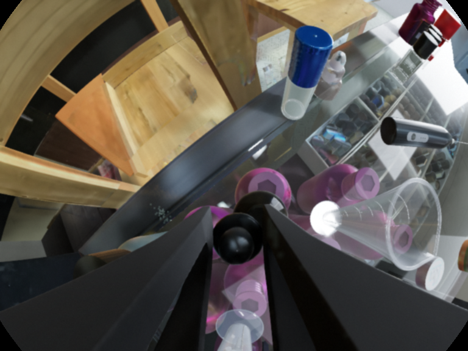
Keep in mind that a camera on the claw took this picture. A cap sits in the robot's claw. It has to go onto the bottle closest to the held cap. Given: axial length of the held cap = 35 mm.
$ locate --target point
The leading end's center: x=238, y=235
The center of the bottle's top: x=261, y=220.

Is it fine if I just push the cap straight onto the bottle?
Not yet. Swing the cap's back end 4° to the left, pivoting on its leading end. Shift the cap 11 mm to the right and 7 mm toward the top of the picture. Then guide it straight on.
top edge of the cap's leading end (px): x=238, y=212
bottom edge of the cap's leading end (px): x=238, y=257
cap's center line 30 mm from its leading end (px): x=235, y=248
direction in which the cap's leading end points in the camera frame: [0.05, 0.17, 0.98]

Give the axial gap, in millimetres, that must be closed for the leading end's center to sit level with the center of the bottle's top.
Can't tell exactly when looking along the axis: roughly 0 to 9 mm. A side view would help.
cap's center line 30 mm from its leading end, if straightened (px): x=229, y=247
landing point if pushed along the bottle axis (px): x=239, y=234
